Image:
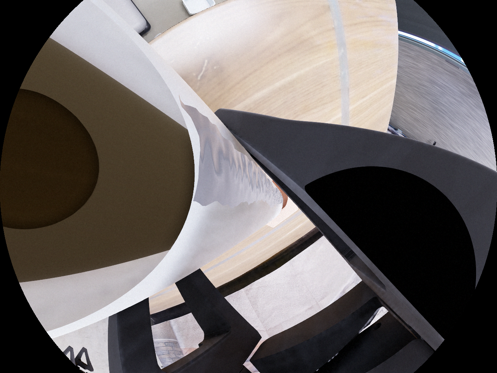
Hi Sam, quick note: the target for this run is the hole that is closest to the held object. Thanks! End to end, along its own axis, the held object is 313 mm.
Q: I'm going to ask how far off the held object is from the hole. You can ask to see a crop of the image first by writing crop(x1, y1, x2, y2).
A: crop(130, 120, 300, 290)
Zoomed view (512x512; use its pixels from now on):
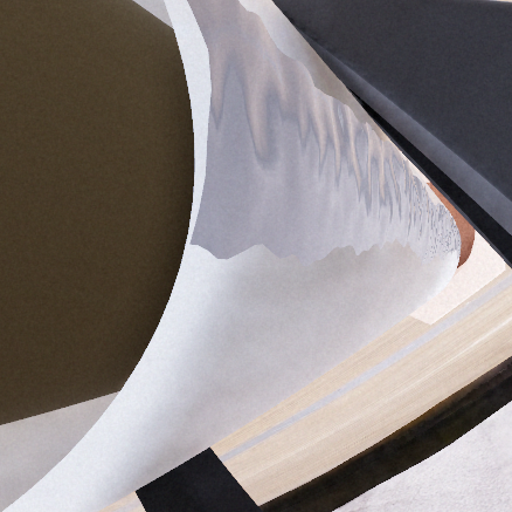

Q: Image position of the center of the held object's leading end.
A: [399, 247]

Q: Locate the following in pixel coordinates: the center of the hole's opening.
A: [418, 233]

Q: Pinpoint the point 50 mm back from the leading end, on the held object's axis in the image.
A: [369, 243]

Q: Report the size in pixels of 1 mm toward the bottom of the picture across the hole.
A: 2.3

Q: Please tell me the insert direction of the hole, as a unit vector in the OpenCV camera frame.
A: [0.28, 0.00, 0.96]

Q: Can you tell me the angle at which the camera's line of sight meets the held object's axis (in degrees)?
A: 10 degrees

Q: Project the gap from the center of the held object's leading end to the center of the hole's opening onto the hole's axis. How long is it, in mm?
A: Hard to tell from nearly end-on: about 9 to 32 mm. A look from the side would help.

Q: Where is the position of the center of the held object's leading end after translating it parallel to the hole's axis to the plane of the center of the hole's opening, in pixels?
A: [412, 241]

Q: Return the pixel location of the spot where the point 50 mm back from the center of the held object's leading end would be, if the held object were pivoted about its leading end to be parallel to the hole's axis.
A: [363, 262]

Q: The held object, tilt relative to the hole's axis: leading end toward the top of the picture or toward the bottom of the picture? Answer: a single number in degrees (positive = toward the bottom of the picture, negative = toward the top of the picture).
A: 6

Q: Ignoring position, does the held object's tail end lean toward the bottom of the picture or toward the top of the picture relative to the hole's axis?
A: Up

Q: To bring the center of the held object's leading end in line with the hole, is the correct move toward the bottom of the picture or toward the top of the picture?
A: Up

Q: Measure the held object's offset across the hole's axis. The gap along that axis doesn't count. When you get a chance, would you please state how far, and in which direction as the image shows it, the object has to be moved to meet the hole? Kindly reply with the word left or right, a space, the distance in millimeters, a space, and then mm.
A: right 2.8 mm

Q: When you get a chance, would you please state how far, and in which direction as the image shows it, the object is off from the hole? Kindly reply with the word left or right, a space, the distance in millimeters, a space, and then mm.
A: left 2.8 mm

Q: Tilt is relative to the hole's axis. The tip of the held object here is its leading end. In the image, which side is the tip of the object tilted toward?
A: Left

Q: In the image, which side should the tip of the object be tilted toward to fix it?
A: Right
